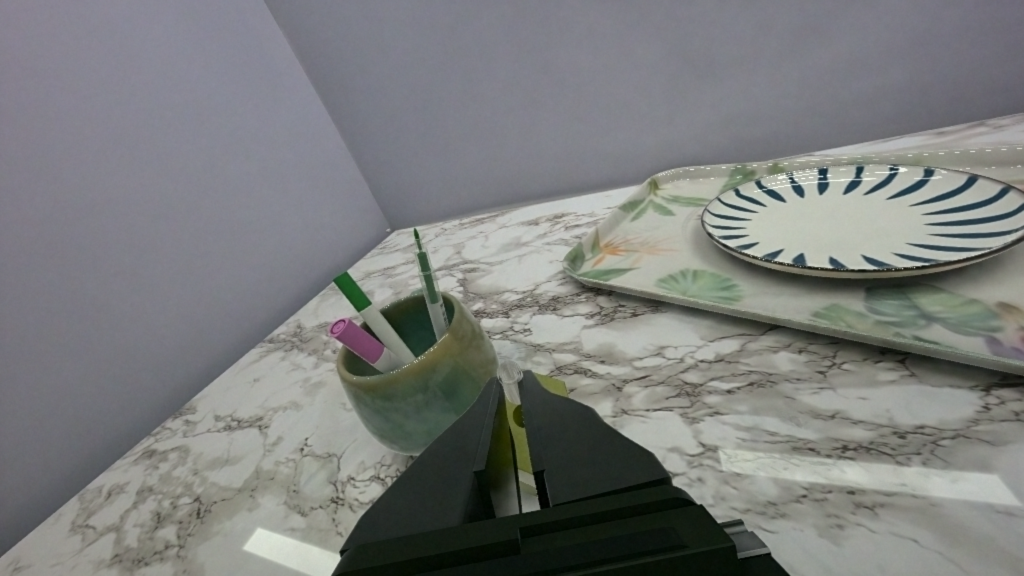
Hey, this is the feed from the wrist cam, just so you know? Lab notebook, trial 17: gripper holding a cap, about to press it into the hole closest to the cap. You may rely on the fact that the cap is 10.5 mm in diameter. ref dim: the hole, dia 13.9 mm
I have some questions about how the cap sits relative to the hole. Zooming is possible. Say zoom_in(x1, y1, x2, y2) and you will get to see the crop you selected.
zoom_in(450, 320, 580, 450)
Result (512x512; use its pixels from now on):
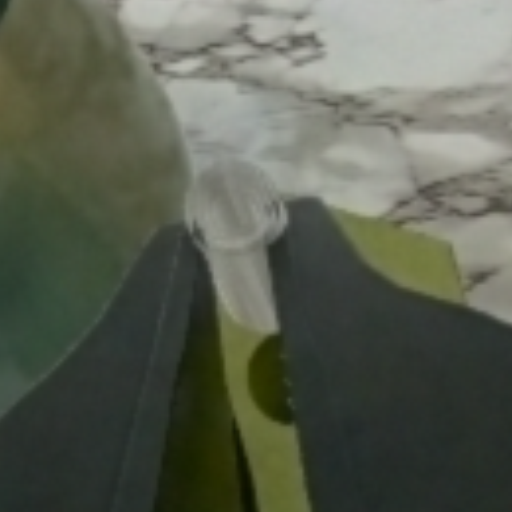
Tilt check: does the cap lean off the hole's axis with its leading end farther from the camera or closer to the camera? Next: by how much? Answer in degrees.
13° farther
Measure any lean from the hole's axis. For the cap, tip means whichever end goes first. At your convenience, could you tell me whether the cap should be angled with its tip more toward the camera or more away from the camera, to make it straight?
Toward
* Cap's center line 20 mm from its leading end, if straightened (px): [242, 211]
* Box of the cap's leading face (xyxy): [222, 242, 310, 333]
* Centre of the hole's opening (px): [295, 374]
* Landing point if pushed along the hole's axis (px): [297, 387]
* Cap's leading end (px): [266, 287]
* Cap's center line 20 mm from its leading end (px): [251, 253]
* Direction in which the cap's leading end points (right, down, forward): [0.09, 0.47, 0.88]
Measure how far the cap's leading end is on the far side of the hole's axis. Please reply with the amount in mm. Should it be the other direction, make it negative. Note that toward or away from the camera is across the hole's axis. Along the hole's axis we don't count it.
-2
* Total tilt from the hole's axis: 13°
